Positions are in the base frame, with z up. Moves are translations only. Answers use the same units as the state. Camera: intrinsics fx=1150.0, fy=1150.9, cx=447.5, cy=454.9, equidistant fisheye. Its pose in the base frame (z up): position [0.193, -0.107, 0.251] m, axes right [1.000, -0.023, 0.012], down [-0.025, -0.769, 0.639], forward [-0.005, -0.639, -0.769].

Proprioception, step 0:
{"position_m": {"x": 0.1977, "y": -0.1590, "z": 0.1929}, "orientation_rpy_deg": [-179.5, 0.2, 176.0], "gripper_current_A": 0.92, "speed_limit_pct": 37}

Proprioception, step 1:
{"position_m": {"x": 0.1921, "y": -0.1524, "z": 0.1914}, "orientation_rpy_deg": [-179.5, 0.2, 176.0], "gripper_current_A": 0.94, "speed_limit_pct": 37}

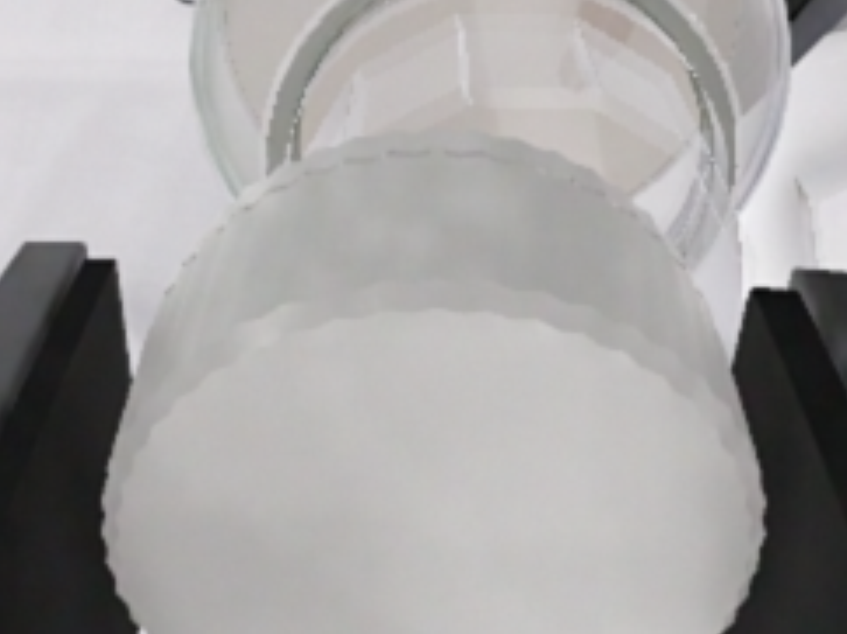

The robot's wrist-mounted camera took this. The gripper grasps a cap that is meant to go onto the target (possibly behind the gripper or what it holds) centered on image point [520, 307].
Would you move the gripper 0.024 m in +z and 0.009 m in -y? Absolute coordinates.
{"x": 0.1921, "y": -0.1614, "z": 0.2154}
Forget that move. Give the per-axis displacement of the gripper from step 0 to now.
{"x": -0.0056, "y": 0.0066, "z": -0.0015}
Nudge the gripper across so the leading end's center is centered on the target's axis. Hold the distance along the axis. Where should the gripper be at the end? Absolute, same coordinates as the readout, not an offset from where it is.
{"x": 0.1982, "y": -0.1481, "z": 0.1914}
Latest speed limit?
37%
